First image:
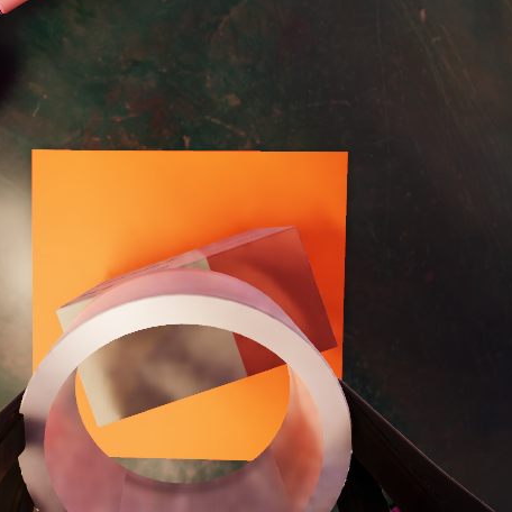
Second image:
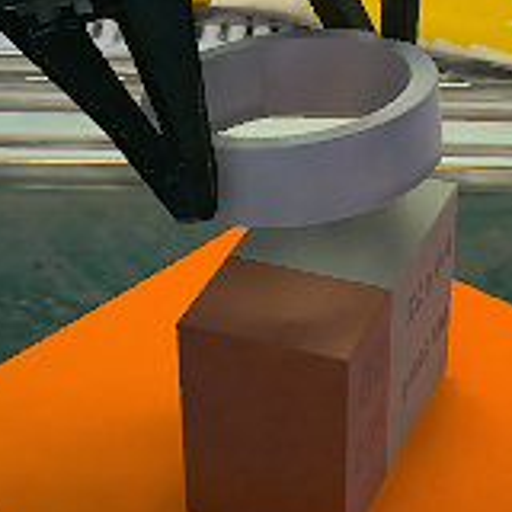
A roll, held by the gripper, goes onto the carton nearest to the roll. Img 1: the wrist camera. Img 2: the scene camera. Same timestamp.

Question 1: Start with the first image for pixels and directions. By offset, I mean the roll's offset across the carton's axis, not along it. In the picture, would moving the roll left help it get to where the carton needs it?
No

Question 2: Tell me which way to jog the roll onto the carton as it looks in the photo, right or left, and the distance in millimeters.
Right, 7 millimeters

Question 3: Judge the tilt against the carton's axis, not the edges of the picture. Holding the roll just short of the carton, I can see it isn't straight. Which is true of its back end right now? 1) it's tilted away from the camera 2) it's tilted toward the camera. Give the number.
1

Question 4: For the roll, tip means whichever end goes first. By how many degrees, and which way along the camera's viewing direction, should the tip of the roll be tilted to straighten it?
8° away from the camera

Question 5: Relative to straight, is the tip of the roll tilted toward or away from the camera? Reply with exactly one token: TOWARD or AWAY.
TOWARD

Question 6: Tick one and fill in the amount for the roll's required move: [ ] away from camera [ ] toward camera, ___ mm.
Toward camera, 15 mm

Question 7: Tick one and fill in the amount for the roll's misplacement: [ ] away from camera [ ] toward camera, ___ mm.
Away from camera, 15 mm

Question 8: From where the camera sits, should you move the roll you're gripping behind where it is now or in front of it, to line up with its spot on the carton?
In front
